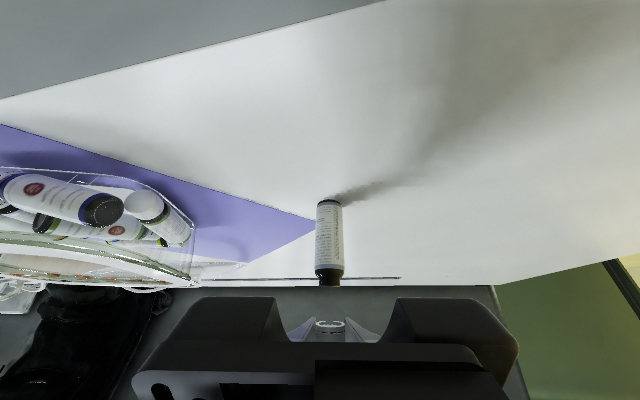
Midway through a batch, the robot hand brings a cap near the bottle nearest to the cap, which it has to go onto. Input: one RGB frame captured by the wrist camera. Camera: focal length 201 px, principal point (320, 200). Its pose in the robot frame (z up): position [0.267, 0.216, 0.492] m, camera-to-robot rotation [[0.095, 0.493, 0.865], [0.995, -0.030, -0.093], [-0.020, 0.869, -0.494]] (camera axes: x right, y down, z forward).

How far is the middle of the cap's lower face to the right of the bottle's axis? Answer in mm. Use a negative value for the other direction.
0.4

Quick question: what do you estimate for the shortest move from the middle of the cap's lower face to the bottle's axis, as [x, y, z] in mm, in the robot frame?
[-2.6, -0.3, 0.0]

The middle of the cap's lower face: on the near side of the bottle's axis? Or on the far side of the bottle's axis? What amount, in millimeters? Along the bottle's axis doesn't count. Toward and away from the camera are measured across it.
Unclear from this view: probably between 16.0 mm to the near side and 10.0 mm to the far side. I'd look again from closer, or from another side.

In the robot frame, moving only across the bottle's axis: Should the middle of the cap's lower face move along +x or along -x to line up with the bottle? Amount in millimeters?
Unclear from this view: probably between 10.0 mm -x and 13.0 mm +x. I'd look again from closer, or from another side.

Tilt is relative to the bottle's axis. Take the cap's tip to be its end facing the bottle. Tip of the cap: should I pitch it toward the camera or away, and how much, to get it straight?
Away, 9°

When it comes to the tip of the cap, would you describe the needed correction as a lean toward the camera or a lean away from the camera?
Away

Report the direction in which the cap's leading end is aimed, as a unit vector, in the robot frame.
[-0.15, 0.00, -0.99]

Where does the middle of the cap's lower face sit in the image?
(330, 323)

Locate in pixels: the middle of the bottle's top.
(329, 285)

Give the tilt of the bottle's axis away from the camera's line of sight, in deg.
84 degrees

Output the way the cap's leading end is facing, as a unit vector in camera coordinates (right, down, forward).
[0.01, -0.93, 0.36]

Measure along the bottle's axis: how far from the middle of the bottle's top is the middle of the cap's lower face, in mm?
24.4 mm

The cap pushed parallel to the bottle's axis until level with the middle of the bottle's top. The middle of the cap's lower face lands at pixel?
(330, 286)

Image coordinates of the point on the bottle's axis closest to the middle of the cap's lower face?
(329, 323)
